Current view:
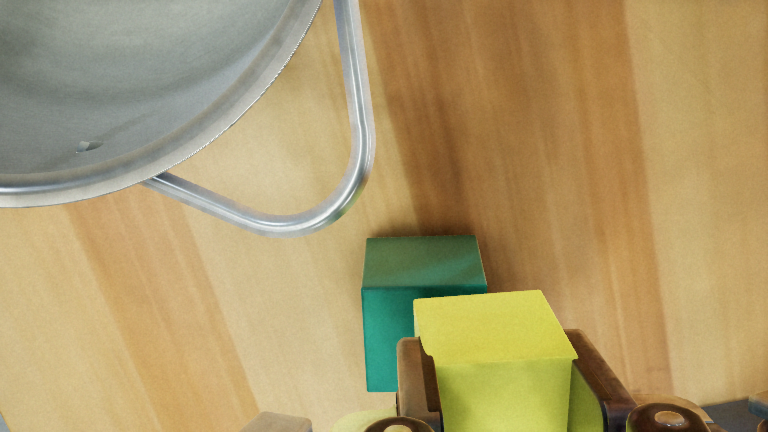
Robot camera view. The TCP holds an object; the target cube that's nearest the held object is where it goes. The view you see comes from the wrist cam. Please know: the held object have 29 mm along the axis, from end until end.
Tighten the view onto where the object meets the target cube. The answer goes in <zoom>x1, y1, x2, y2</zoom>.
<zoom>340, 22, 750, 432</zoom>
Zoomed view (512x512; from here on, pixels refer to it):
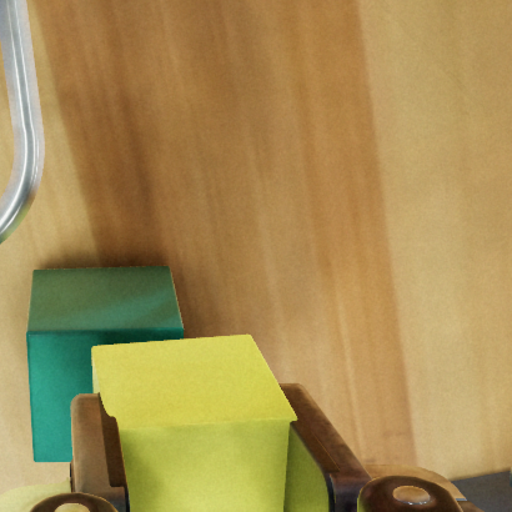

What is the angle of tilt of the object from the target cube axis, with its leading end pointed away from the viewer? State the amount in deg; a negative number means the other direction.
1

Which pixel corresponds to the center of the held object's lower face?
(172, 408)

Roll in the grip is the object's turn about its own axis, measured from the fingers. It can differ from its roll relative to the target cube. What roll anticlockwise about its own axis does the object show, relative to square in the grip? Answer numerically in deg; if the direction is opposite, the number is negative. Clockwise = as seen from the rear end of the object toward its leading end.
1

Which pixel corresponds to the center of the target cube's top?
(106, 398)

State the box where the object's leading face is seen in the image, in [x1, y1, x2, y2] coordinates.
[90, 332, 251, 480]

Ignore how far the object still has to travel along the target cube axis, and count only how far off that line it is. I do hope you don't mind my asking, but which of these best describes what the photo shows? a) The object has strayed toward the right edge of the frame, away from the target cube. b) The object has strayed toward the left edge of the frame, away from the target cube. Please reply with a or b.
a

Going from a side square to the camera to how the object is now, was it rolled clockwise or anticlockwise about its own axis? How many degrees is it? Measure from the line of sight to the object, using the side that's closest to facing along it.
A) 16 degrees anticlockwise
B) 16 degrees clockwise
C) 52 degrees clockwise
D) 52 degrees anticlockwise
B

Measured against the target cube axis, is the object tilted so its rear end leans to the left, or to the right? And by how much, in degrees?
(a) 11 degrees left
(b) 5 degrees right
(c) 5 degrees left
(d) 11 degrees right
b

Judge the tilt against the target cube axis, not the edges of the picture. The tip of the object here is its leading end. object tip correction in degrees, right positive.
5

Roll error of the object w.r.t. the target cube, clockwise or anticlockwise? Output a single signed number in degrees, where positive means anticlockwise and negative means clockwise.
1

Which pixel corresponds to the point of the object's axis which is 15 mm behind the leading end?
(187, 453)

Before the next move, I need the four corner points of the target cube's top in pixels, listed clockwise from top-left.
(24, 331), (185, 327), (183, 461), (32, 464)

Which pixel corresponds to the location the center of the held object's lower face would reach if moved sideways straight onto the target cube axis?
(107, 413)

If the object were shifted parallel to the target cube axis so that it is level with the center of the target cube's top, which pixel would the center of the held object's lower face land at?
(169, 394)
